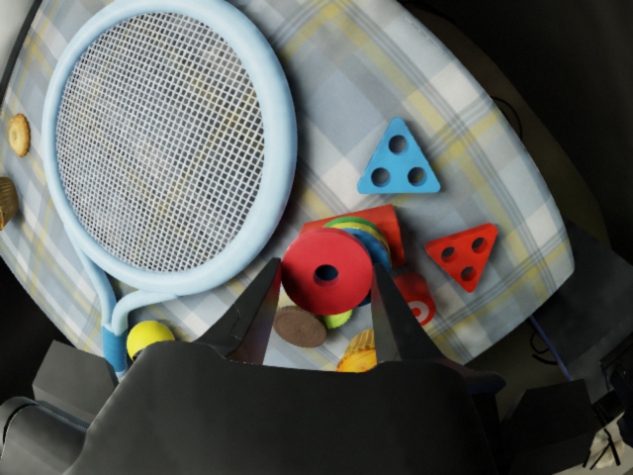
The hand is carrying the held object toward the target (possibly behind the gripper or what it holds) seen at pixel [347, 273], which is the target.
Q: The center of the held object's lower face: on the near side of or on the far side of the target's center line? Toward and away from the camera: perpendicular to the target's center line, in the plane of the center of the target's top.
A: near side
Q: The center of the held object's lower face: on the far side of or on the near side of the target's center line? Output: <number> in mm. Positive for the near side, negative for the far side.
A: 3.1
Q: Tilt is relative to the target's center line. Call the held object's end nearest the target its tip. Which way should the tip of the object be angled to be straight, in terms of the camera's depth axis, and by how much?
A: Toward the camera, 5°
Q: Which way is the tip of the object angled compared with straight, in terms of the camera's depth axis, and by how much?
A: Away from the camera, 5°
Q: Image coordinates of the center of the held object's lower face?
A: [327, 269]
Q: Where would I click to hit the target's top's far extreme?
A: [342, 308]
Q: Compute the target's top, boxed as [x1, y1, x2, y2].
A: [304, 233, 390, 308]
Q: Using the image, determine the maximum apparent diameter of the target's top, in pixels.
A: 87
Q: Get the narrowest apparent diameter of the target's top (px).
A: 75
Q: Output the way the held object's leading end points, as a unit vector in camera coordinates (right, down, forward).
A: [0.07, -0.33, 0.94]
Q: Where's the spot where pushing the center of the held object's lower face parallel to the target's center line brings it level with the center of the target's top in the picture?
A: [327, 265]
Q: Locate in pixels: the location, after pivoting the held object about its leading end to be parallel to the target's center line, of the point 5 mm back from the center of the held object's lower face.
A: [326, 274]
